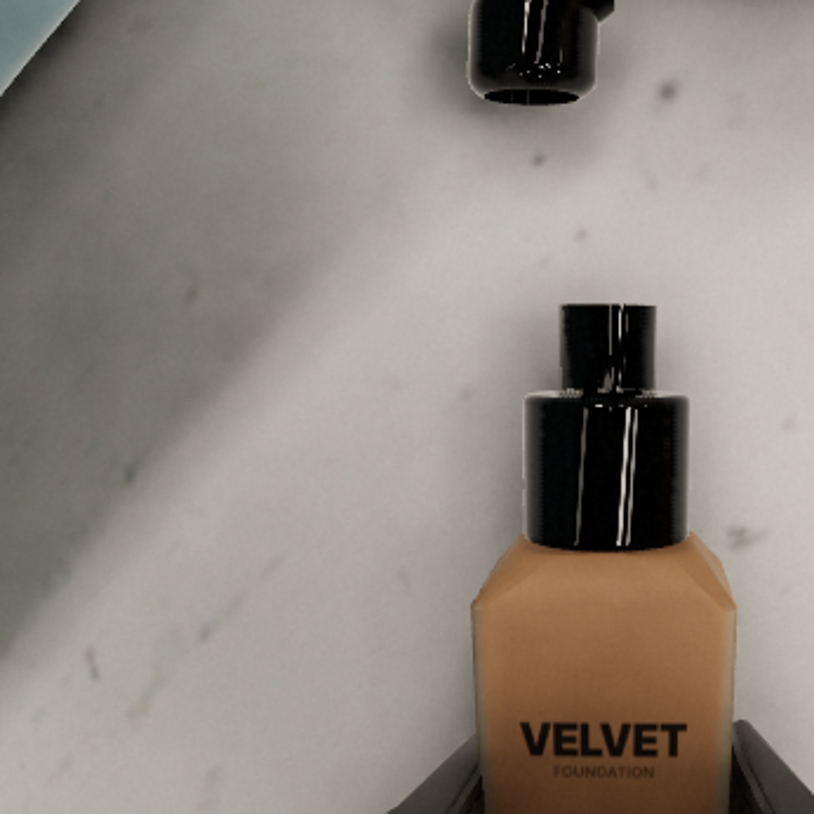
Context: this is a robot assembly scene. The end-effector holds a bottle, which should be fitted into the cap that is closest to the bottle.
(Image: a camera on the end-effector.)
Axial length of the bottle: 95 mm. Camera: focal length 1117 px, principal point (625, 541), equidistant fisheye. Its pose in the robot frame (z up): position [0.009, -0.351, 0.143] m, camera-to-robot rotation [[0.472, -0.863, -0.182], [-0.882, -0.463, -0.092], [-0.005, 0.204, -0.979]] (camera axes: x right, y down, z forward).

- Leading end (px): (607, 304)
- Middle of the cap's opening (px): (531, 96)
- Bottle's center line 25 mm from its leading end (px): (607, 522)
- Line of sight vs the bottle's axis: 89°
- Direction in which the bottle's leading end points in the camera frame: [0.00, -0.98, -0.19]
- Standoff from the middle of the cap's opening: 24.2 mm
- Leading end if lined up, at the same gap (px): (526, 303)

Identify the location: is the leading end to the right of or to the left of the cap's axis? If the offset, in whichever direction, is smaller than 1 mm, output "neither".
Right

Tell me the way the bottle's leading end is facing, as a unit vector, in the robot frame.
[0.88, 0.47, -0.02]

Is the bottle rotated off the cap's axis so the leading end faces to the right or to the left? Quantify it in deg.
1° left

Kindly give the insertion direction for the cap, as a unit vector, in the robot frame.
[0.89, 0.45, 0.01]

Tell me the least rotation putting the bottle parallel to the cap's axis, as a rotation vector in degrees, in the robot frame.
[1, -1, -1]

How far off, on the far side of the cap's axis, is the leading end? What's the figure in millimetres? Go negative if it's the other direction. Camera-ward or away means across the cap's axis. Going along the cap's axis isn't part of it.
-2.1

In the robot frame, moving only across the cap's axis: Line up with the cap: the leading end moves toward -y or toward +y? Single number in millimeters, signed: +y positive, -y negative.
+8.4
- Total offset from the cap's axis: 9.5 mm
